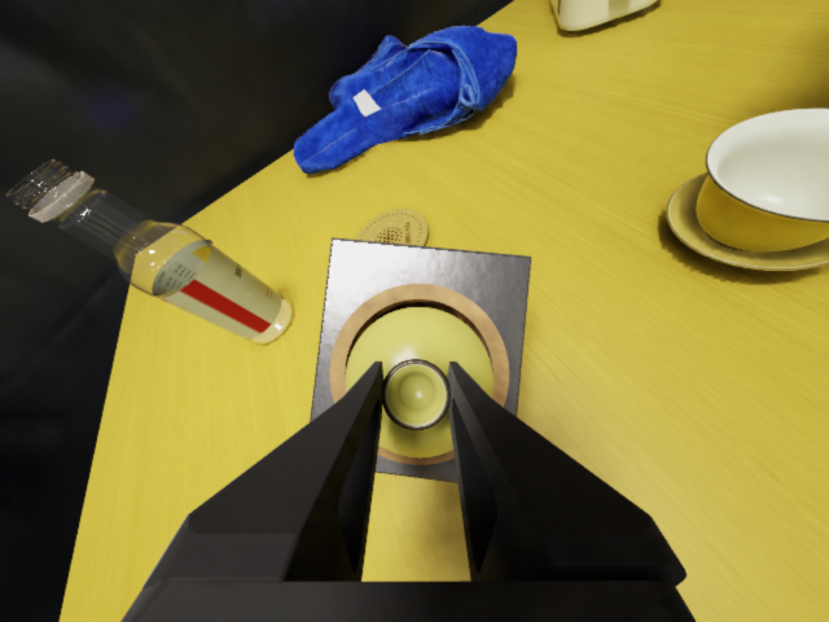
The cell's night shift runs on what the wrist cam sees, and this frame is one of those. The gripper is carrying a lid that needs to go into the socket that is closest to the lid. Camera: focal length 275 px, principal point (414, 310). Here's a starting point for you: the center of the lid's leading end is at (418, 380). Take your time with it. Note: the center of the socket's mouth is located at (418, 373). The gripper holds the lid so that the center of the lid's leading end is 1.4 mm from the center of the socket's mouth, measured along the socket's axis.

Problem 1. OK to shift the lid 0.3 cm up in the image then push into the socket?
Yes. It's already straight, so go ahead.
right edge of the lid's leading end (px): (492, 381)
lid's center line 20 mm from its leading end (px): (417, 388)
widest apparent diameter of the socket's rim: 149 px
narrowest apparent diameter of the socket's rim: 147 px
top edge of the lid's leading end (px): (418, 307)
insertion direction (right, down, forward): [0.04, 0.04, 1.00]
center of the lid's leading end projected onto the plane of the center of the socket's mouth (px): (418, 379)
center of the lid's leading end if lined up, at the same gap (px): (418, 373)
